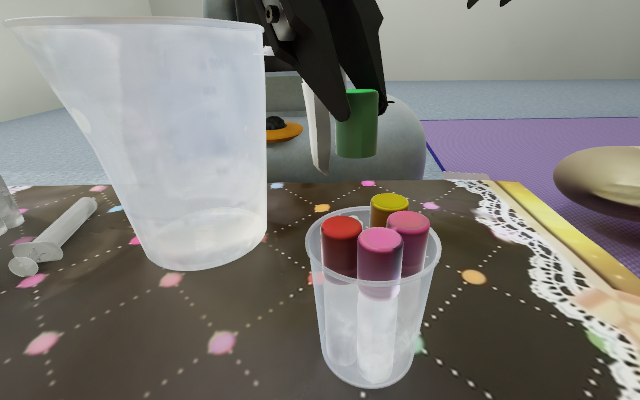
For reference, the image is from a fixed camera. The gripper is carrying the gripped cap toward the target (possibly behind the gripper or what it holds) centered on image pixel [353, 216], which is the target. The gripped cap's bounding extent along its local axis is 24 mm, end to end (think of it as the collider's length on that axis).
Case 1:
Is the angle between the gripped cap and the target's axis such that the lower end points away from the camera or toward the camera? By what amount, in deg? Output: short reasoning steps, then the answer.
If it were straight, the gripped cap would be seen about 71° from end-on
It's seen about 74° from end-on
Its rear end leans 74 - 71 = 3° away from the camera, so its lower end points toward the camera
Final answer: 3° toward

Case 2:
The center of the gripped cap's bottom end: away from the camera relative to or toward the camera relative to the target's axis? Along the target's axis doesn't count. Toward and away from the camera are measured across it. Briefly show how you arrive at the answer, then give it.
Lower end at (356, 152), target at (353, 216)
Gap along the axis ≈ 30.6 mm
Pushed straight on, it lands at (355, 218)
Its miss has a component of 1.8 px toward the camera
Scale that way ≈ 1.15 px/mm
Offset = 1.8 / 1.15 = 1.6 mm
Final answer: Toward

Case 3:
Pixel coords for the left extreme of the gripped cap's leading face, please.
(335, 153)

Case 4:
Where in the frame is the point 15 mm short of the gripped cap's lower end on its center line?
(356, 114)

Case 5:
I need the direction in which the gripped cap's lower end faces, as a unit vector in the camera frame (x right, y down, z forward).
[0.05, 0.91, 0.40]

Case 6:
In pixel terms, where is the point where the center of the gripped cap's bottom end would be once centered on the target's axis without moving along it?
(353, 151)
